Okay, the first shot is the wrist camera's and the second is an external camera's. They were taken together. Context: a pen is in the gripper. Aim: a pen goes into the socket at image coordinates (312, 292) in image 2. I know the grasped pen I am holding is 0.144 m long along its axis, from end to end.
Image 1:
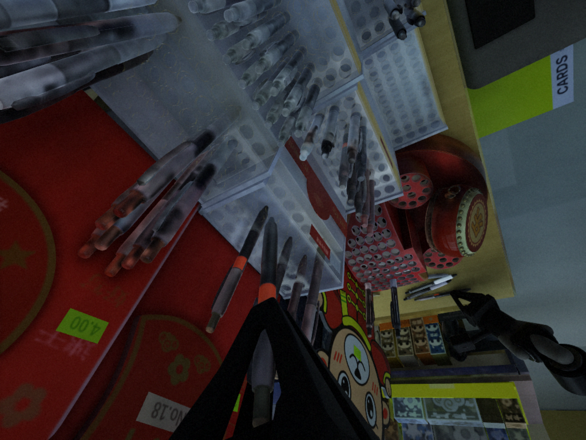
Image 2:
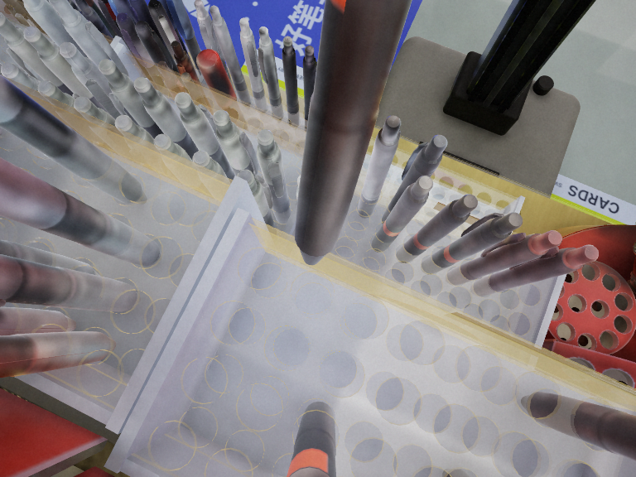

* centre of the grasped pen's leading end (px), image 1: (271, 218)
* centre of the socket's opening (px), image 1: (272, 211)
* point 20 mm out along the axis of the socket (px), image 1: (266, 226)
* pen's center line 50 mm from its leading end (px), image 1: (269, 258)
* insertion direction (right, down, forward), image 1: [0.17, -0.65, 0.74]
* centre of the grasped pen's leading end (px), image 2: (310, 259)
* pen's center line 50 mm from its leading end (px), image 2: (337, 138)
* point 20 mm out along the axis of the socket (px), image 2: (312, 282)
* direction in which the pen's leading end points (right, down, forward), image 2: [-0.10, 0.45, 0.89]
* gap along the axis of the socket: 15 mm
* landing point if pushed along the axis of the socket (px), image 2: (311, 269)
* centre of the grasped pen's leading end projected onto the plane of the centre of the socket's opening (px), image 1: (275, 206)
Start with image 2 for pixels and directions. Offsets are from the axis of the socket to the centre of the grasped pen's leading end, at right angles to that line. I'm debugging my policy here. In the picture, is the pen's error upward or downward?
Upward
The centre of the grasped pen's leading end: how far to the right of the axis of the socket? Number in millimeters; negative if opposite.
0
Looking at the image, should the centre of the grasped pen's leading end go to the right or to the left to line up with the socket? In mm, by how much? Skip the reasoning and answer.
0 mm
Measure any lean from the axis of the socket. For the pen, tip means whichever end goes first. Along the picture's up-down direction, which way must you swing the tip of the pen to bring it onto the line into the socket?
Upward
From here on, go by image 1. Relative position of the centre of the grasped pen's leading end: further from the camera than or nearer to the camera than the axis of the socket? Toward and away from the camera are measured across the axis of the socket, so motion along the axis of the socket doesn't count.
nearer
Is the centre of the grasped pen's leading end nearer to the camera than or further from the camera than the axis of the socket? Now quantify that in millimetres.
nearer, 6 mm
